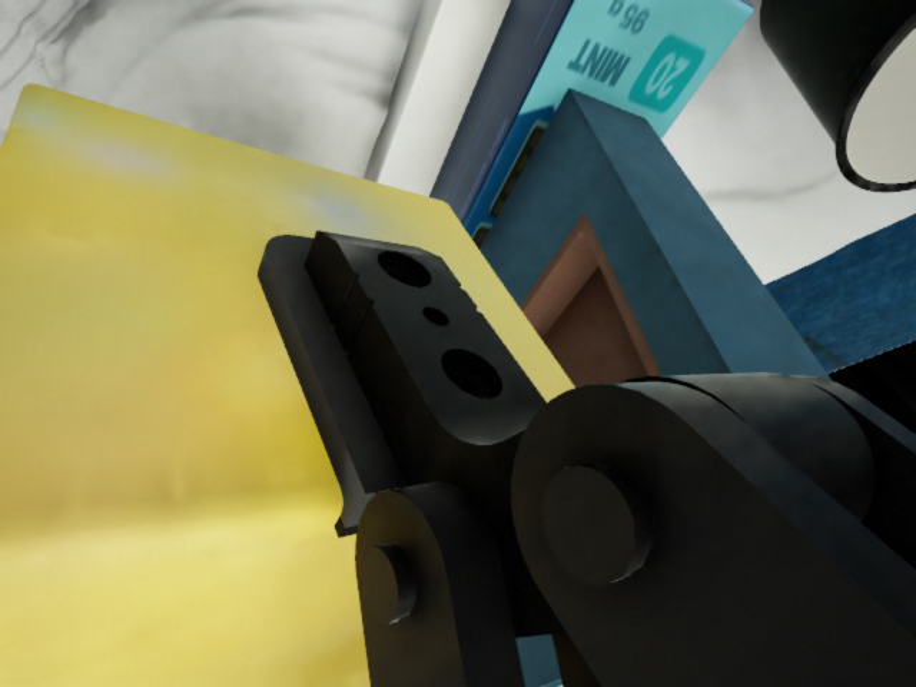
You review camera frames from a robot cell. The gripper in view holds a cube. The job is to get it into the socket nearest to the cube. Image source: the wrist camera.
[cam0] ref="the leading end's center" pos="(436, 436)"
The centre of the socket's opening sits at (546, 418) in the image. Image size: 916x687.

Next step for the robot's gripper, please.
Tilt the cube's rear end 4.9° toward the top of the picture and 12.1° away from the viewer, pivoting on its leading end. Roll it 9.1° clockwise, as seen from its rear end. Shift the cube 6.8 mm toward the top of the picture and 23.8 mm away from the viewer. Then push it straight in.
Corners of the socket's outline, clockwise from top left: (582, 227), (697, 485), (510, 605), (470, 385)
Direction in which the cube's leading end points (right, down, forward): [0.82, 0.09, 0.57]
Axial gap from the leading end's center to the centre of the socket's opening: 41.1 mm
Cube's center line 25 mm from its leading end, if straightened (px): (313, 424)
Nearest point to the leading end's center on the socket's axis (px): (405, 402)
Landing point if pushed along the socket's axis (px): (598, 451)
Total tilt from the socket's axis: 13.1°
